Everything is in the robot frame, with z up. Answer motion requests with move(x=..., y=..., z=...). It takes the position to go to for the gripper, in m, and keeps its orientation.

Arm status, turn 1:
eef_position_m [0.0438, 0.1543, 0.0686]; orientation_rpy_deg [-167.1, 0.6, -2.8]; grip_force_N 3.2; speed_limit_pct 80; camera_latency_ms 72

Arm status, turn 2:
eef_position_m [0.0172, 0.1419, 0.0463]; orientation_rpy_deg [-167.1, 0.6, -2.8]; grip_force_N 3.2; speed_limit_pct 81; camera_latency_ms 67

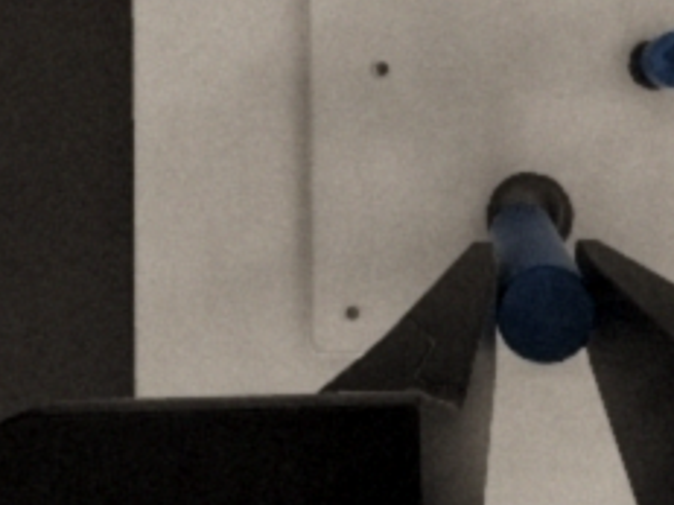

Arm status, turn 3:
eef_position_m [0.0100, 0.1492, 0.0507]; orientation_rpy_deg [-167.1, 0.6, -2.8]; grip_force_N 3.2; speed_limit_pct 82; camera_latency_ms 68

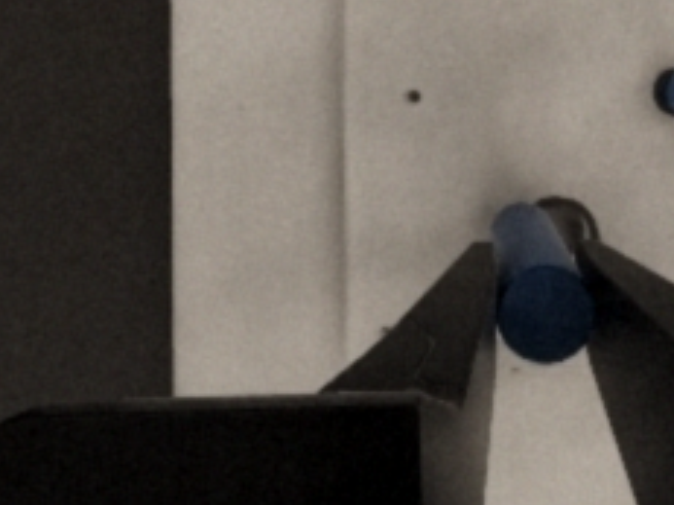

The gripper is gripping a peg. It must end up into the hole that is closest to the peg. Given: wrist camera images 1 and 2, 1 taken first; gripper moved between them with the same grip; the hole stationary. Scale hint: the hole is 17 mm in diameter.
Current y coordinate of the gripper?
0.1492 m
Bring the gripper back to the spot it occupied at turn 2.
move(x=0.0172, y=0.1419, z=0.0463)
